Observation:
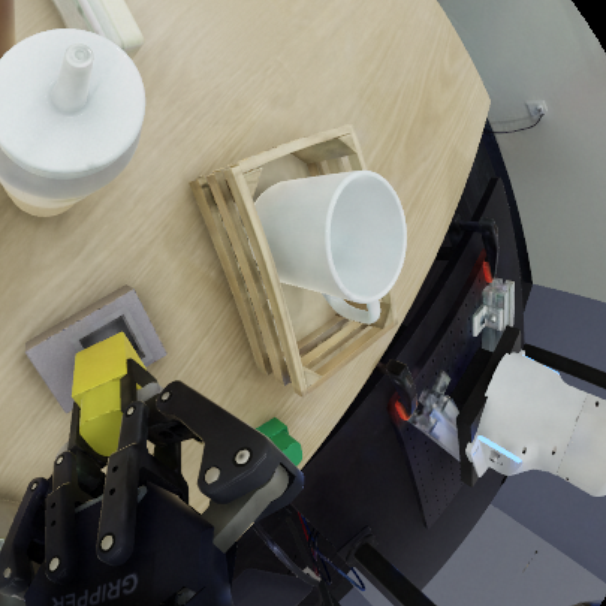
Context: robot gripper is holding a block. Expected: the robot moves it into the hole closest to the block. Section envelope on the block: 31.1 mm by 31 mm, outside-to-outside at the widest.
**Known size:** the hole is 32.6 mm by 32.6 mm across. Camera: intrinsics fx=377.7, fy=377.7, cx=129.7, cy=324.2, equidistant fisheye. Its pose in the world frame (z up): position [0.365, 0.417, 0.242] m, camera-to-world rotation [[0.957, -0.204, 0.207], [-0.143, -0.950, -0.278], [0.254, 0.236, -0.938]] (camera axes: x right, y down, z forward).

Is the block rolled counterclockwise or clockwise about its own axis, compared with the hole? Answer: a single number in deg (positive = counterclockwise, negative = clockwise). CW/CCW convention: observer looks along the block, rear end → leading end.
2
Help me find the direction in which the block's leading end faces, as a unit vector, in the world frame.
[0.22, 0.24, -0.94]
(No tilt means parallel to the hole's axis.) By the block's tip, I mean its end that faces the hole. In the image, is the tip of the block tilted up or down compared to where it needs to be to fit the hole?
up
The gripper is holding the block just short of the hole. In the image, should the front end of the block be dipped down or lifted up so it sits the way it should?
down
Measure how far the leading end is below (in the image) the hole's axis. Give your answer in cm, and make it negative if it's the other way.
0.2
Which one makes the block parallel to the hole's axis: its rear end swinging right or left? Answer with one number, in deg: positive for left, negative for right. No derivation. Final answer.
-11
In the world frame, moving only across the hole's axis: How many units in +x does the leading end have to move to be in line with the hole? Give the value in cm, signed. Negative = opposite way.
0.5
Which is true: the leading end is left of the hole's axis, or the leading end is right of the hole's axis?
Left
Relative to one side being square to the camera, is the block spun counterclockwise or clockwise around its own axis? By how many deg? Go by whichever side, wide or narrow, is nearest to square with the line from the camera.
27° counterclockwise
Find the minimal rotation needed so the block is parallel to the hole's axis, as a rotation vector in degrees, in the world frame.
[-14, 13, 0]
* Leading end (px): (111,362)
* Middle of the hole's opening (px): (112,348)
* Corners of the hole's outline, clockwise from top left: (77,340), (123,314), (146,356), (102,381)
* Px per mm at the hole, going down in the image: 1.5
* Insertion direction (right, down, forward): [-0.25, -0.24, 0.94]
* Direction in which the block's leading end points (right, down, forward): [-0.06, -0.50, 0.86]
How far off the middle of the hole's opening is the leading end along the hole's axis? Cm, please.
Hard to tell at this size: probably 0 to 2.2 cm. A closer look would help.
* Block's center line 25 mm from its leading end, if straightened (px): (121,377)
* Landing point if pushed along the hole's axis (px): (105,352)
